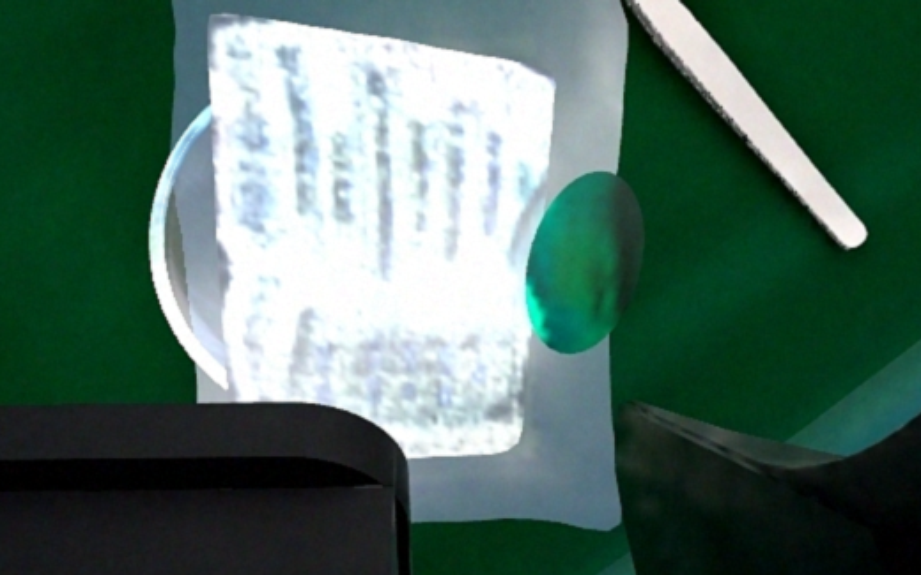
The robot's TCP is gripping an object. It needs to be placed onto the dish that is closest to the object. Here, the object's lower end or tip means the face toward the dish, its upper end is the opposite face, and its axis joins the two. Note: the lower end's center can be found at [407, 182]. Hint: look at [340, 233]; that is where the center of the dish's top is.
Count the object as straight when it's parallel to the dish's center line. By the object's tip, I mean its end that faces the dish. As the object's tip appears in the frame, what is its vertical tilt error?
Tip tilted up
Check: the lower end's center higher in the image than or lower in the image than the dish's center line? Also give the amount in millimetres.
Higher, 1.3 mm
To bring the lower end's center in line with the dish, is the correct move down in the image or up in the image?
Down
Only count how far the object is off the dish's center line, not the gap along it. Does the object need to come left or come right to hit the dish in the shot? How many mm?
Left, 13.8 mm
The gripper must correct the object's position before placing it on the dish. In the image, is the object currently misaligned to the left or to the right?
To the right
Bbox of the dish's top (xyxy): [148, 49, 532, 424]
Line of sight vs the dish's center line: 15 degrees
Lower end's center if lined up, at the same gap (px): [321, 189]
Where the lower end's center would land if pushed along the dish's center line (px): [413, 227]
